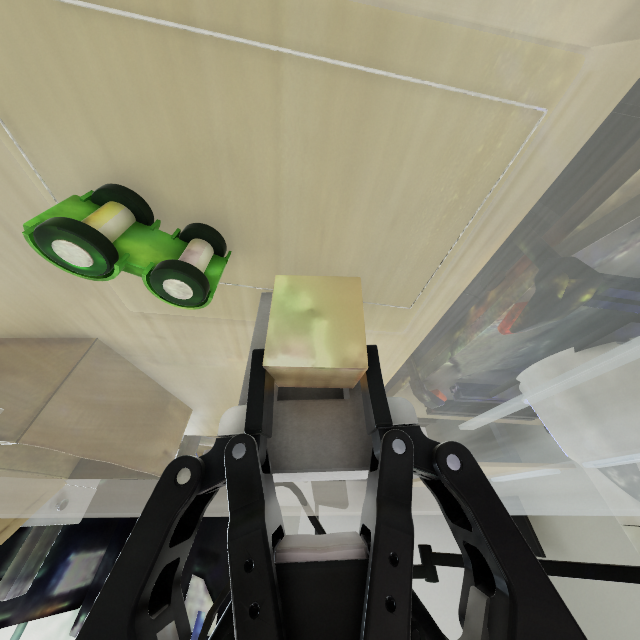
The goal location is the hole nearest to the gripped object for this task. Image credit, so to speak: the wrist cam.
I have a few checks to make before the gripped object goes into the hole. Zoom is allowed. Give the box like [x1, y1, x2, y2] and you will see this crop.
[260, 240, 460, 440]
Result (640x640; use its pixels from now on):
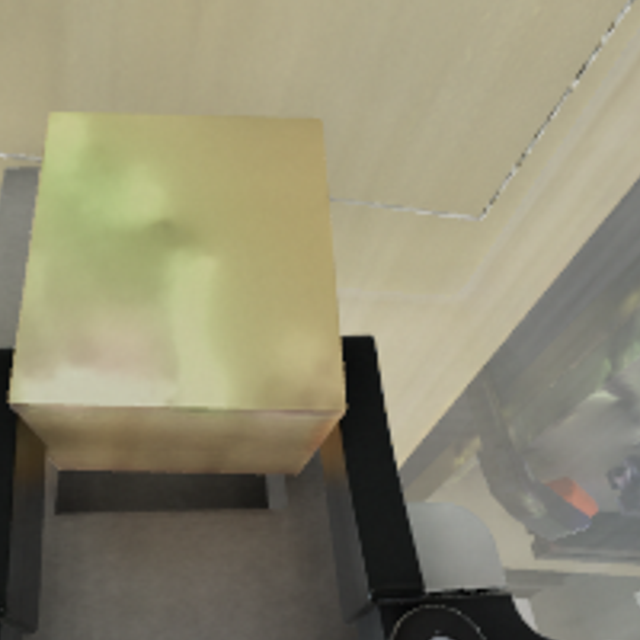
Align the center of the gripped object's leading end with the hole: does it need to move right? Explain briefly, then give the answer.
Leading end at (181, 348), hole at (159, 388)
Gap along the axis ≈ 6.0 mm
Pushed straight in, it lands at (181, 363)
Its miss has a component of 22.4 px right
Scale that way ≈ 4.63 px/mm
Offset = 22.4 / 4.63 = 4.8 mm
Answer: No
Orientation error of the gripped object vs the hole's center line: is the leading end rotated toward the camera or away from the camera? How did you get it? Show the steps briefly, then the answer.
If it were straight, the gripped object would be seen about 33° from end-on
It's seen about 20° from end-on
Its tail end leans 33 - 20 = 13° toward the camera, so its leading end points away from the camera
Answer: Away
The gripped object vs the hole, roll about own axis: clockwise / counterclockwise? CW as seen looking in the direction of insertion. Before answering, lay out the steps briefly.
Across its leading end, its midline runs from (69, 345) to (293, 350)
Matched to the hole, that would run from (68, 350) to (293, 346)
So it's rolled about 3° clockwise
Answer: Clockwise
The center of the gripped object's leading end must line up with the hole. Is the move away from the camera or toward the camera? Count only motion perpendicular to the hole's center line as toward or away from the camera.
Toward
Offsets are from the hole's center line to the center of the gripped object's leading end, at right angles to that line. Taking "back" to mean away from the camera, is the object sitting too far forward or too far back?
too far back
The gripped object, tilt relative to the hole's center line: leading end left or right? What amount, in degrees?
0 degrees
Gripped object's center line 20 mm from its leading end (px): (181, 311)
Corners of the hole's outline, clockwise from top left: (55, 292), (262, 288), (288, 508), (29, 514)
